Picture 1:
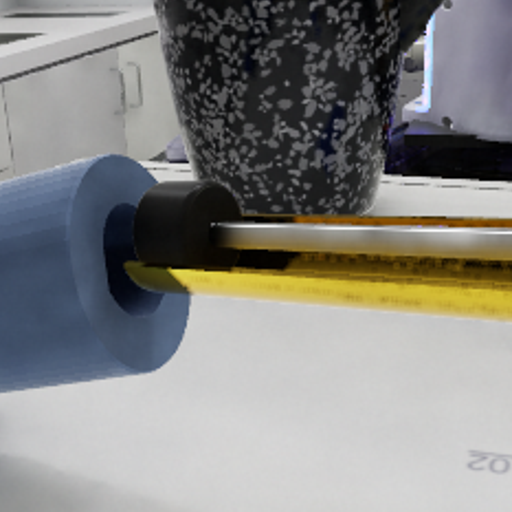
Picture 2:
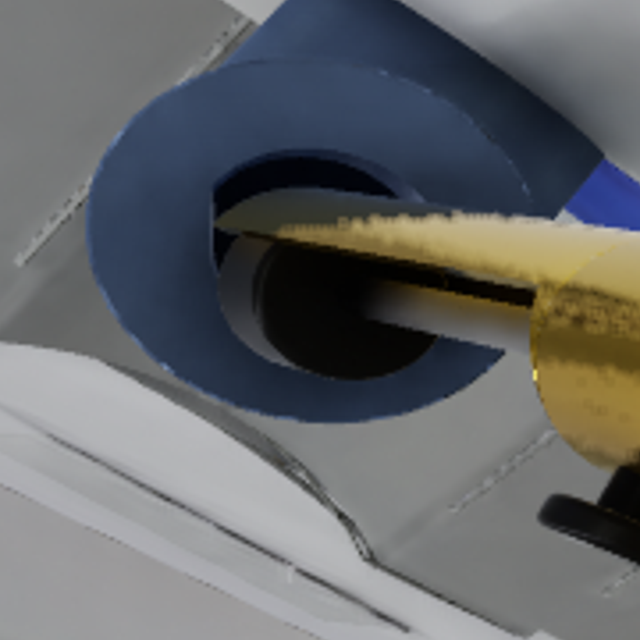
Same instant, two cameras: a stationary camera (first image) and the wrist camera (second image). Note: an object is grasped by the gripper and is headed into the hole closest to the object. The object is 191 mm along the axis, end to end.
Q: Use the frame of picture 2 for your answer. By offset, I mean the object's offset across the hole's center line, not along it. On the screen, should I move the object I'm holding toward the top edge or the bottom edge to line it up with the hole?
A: top

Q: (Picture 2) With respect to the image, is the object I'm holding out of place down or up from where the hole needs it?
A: down

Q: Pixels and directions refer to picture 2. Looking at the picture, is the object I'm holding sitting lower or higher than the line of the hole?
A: lower

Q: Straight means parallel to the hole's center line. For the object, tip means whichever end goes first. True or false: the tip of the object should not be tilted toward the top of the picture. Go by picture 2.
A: True

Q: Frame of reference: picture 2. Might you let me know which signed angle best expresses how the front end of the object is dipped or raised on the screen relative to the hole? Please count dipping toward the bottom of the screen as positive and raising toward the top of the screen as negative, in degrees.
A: -4°

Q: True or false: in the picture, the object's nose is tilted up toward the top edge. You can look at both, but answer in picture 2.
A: True

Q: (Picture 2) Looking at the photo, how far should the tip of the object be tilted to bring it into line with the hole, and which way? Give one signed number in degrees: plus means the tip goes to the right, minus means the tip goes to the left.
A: 16°

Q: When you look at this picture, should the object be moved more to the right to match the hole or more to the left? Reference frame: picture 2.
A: right

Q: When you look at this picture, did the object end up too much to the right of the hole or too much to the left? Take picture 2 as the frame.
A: left
